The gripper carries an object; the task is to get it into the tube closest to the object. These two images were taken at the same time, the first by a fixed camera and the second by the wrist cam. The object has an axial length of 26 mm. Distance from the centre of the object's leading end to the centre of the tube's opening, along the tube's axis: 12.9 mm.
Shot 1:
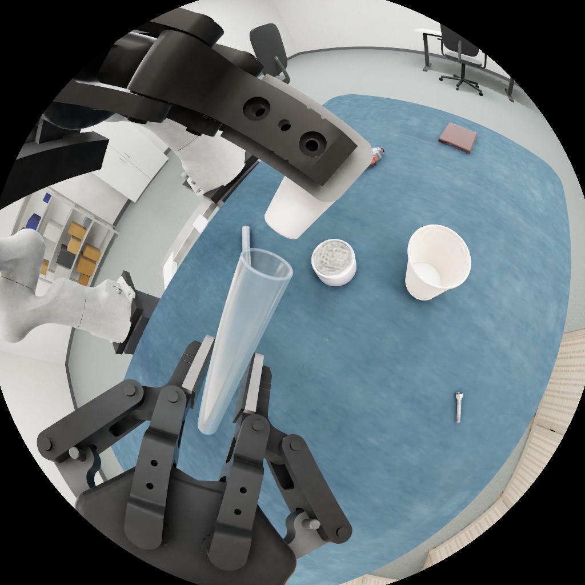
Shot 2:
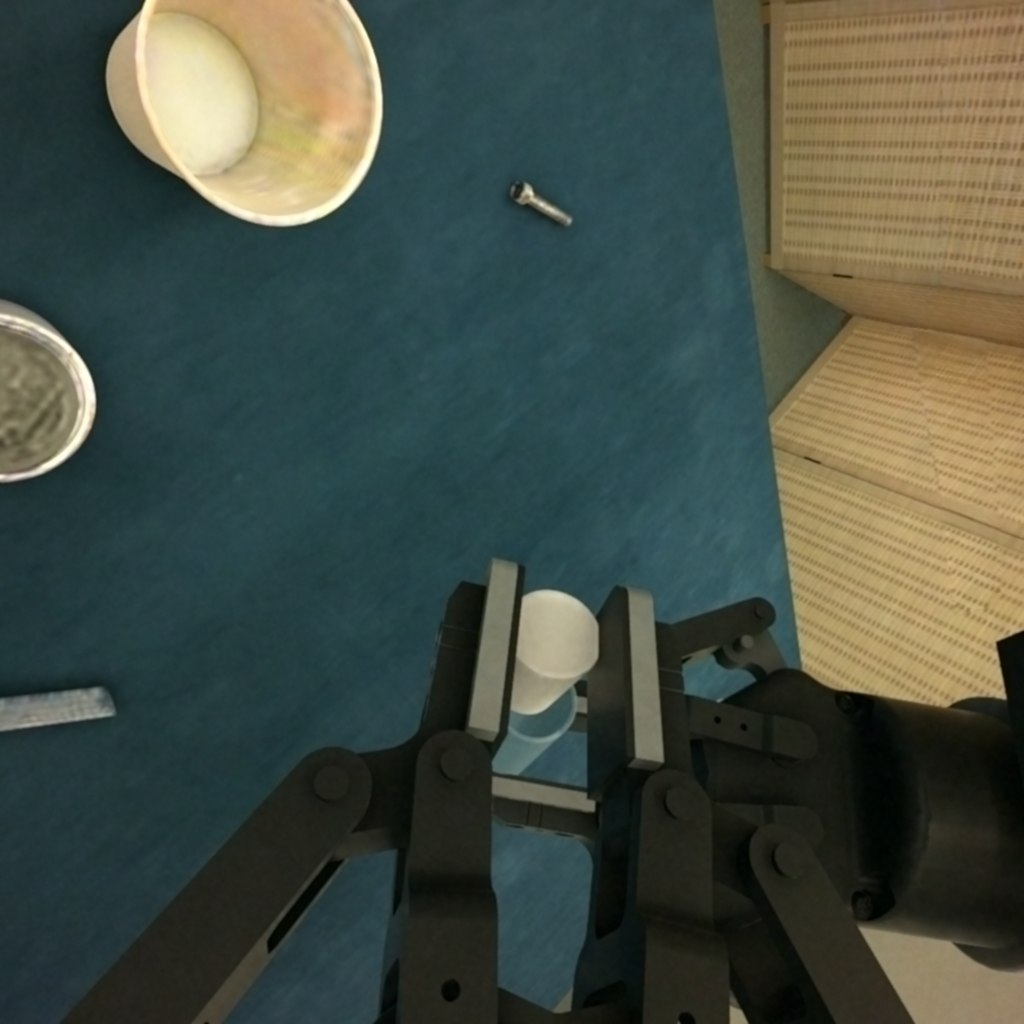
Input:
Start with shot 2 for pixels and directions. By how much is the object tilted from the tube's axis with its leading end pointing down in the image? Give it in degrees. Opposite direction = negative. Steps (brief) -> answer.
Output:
Leading end at [524, 684]
20 mm back along its center line: [546, 645]
If it were straight, that would be at [539, 660]
The difference has a component of 16.0 px up in the image
At about 4.58 px/mm, that's 16.0 / 4.58 = 3.5 mm
Its rear end leans asin(3.5 / 20) = 10° that way, so its leading end points down in the image
Answer: 10

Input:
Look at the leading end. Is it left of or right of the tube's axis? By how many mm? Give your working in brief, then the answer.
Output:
Leading end at [524, 684], tube at [536, 698]
Gap along the axis ≈ 12.9 mm
Pushed straight in, it lands at [516, 697]
Its miss has a component of 20.5 px left
Scale that way ≈ 3.93 px/mm
Offset = 20.5 / 3.93 = 5.2 mm
Answer: 5.2 mm left

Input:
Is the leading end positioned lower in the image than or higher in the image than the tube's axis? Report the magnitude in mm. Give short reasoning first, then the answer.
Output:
Leading end at [524, 684], tube at [536, 698]
Gap along the axis ≈ 12.9 mm
Pushed straight in, it lands at [516, 697]
Its miss has a component of 0.8 px up in the image
Scale that way ≈ 3.99 px/mm
Offset = 0.8 / 3.99 = 0.2 mm
Answer: 0.2 mm higher
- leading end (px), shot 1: [281, 227]
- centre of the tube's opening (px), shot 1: [267, 261]
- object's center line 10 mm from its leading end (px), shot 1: [296, 205]
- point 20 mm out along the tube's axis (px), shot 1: [289, 213]
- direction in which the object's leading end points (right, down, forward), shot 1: [-0.56, 0.65, 0.51]
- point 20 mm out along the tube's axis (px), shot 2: [551, 678]
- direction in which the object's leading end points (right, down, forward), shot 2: [-0.23, 0.60, 0.77]
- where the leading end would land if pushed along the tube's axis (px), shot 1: [268, 255]
